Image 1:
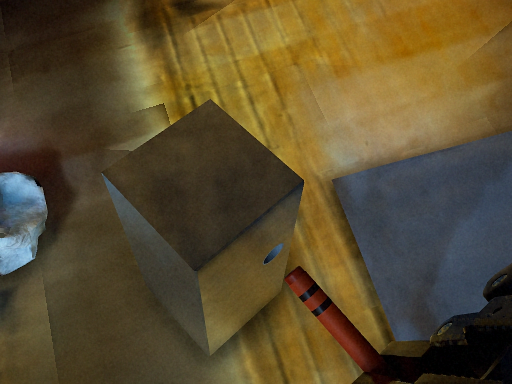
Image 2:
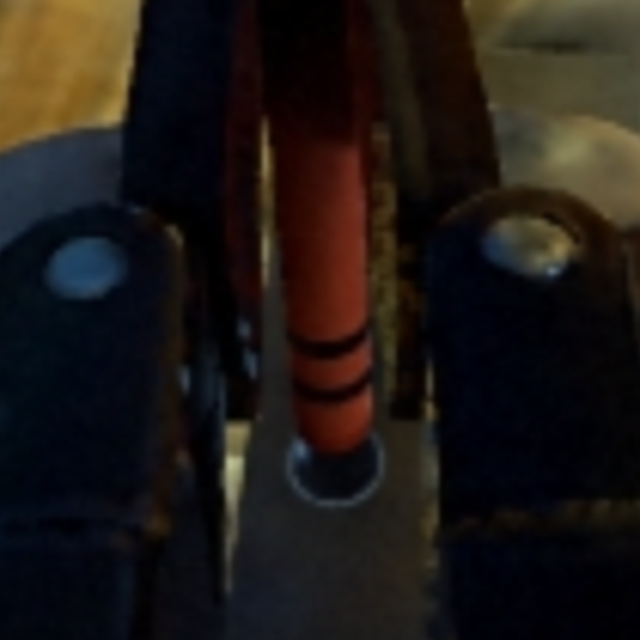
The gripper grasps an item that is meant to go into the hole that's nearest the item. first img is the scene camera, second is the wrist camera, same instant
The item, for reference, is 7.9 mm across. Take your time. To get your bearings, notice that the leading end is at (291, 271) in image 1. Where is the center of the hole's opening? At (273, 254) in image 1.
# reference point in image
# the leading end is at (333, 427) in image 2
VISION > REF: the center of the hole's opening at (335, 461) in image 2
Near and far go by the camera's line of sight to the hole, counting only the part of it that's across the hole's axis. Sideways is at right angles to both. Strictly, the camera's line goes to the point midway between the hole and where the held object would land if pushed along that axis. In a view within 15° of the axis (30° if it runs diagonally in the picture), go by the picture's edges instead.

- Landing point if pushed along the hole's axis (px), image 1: (272, 254)
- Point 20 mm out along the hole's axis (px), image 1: (314, 293)

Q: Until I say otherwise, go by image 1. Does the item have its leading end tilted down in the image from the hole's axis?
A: No

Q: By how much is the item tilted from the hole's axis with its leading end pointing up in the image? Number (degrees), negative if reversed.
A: 5
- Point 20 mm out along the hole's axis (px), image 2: (325, 377)
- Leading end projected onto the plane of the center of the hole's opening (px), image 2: (337, 463)
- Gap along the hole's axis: 9.1 mm

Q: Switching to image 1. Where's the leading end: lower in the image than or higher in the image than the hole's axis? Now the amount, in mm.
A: 0.1 mm lower
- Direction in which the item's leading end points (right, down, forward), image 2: [0.11, 0.74, 0.66]
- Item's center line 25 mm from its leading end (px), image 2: (321, 247)

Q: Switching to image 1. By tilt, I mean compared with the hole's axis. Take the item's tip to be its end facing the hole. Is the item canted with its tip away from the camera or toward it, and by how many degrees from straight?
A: Tip toward the camera, 15°

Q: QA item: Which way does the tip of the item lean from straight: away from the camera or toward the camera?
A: The tip leans 15° toward the camera.
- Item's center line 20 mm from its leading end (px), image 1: (330, 316)
